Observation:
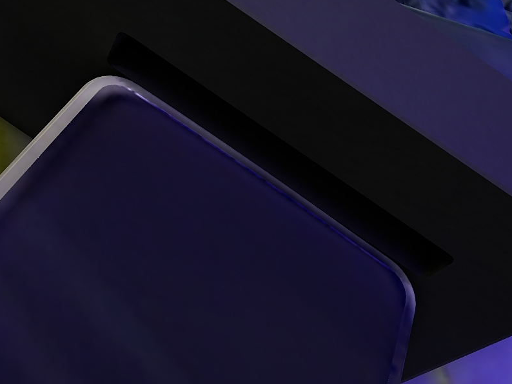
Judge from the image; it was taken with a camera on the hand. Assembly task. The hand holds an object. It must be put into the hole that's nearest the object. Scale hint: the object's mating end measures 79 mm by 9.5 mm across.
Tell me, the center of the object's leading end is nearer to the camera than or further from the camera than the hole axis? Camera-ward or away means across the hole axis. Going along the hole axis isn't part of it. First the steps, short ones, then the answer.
Leading end at [257, 181], hole at [276, 158]
Gap along the axis ≈ 1.8 mm
Pushed straight in, it lands at [260, 175]
Its miss has a component of 23.1 px further from the camera
Scale that way ≈ 3.18 px/mm
Offset = 23.1 / 3.18 = 7.3 mm
Answer: Further

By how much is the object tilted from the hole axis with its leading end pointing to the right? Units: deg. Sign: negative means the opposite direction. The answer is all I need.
-1

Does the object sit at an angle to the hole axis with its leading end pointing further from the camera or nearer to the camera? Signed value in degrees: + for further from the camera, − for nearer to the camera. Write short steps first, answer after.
Leading end at [257, 181]
30 mm back along its center line: [201, 290]
If it were straight, that would be at [194, 294]
The difference has a component of 6.6 px nearer to the camera
At about 2.78 px/mm, that's 6.6 / 2.78 = 2.4 mm
Its rear end leans asin(2.4 / 30) = 5° that way, so its leading end points further from the camera
Answer: 5

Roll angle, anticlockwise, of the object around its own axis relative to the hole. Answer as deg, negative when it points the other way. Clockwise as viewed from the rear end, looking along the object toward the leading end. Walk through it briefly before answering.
Across its leading end, its midline runs from [118, 85] to [393, 275]
Matched to the hole, that would run from [116, 87] to [395, 274]
So it's rolled about 1° clockwise
Answer: -1

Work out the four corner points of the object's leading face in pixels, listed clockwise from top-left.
[125, 71], [407, 266], [380, 285], [110, 99]

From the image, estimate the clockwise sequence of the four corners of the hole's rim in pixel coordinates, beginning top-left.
[119, 28], [457, 259], [423, 279], [105, 62]

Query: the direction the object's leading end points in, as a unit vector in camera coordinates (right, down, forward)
[0.38, -0.60, 0.71]

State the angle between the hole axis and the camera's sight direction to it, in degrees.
48 deg

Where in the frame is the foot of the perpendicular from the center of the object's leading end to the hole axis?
[273, 164]
